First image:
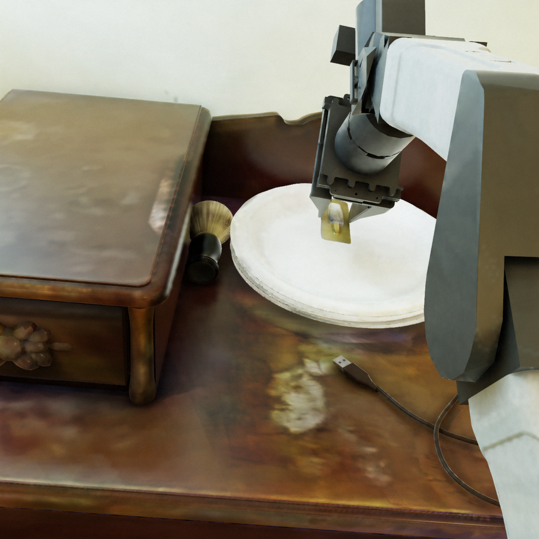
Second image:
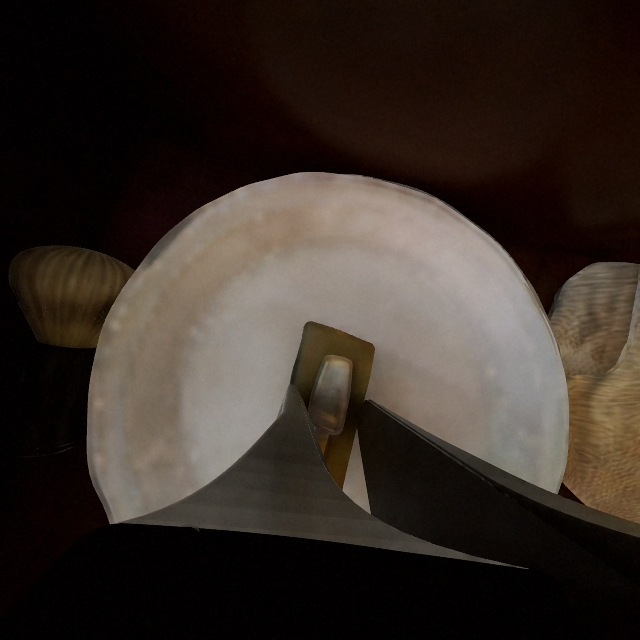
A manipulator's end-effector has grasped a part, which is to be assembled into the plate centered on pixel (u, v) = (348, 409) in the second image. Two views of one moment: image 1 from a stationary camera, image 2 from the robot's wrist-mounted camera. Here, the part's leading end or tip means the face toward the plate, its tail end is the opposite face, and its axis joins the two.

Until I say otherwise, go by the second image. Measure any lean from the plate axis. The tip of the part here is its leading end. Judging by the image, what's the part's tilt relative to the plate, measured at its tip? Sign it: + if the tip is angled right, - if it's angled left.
-5°
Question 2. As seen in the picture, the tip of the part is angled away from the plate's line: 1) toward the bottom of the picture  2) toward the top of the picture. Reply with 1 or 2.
2
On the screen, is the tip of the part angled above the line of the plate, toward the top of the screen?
Yes
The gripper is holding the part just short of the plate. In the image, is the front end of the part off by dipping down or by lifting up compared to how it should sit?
up
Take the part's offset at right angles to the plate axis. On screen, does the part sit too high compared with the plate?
Yes
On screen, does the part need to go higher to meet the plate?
No
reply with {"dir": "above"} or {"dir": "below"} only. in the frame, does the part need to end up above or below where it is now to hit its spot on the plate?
{"dir": "below"}
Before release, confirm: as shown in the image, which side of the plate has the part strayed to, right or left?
Left
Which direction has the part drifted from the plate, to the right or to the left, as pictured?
It has drifted to the left.
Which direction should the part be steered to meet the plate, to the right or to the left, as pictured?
It should be steered to the right.
